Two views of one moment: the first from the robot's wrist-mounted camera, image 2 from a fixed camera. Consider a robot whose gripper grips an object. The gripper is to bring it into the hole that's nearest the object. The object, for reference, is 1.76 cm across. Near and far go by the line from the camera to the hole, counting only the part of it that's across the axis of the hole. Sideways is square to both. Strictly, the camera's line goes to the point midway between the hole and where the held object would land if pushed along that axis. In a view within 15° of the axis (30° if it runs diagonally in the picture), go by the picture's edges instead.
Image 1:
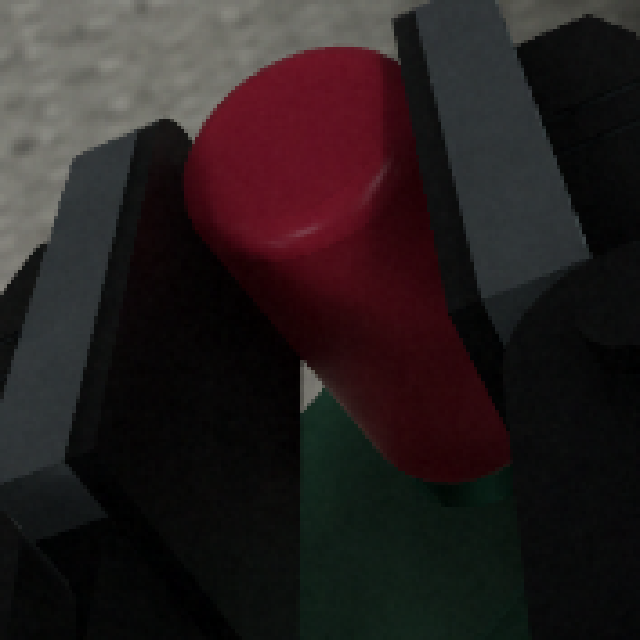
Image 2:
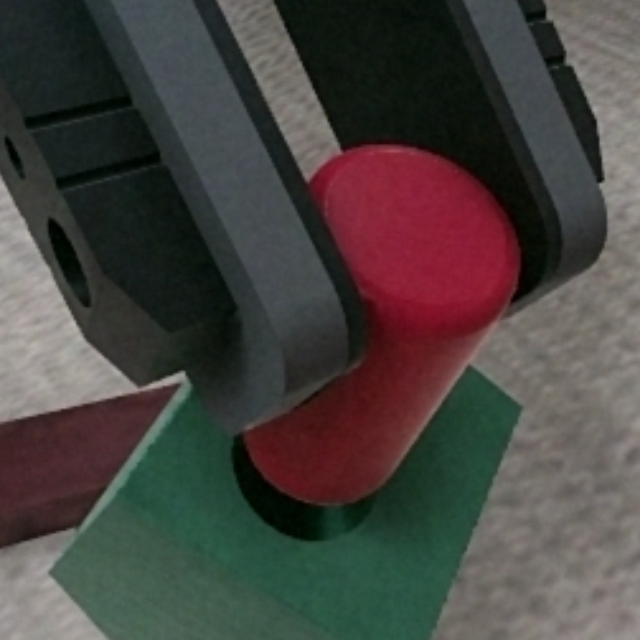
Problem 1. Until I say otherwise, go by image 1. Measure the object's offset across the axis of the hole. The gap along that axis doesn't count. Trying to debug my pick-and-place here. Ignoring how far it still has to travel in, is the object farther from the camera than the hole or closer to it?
Closer
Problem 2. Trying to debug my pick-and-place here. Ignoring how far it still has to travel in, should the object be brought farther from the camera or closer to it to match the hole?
Farther
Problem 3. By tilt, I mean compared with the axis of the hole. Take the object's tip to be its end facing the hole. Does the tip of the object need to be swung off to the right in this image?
Yes.
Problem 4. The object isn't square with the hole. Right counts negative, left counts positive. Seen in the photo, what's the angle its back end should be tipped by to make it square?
5°
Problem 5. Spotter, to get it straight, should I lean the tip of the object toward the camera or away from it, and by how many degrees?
Toward the camera, 14°
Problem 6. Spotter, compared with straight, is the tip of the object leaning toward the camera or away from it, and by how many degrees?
Away from the camera, 14°
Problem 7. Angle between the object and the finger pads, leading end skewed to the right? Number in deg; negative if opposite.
+1
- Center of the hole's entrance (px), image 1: (493, 419)
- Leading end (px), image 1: (468, 398)
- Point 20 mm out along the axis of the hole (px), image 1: (368, 277)
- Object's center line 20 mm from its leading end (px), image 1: (378, 264)
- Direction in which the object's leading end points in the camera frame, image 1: [0.38, 0.51, 0.78]
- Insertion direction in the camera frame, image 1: [0.55, 0.59, 0.60]
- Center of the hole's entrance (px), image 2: (309, 463)
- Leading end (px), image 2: (321, 435)
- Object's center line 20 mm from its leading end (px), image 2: (367, 335)
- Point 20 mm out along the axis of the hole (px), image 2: (398, 399)
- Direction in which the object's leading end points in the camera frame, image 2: [-0.31, 0.41, 0.86]
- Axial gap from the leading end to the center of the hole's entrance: 5.2 mm
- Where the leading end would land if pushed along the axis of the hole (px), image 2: (301, 450)
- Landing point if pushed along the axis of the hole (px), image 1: (498, 431)
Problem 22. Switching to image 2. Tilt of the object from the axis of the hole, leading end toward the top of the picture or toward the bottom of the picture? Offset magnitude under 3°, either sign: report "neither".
Down
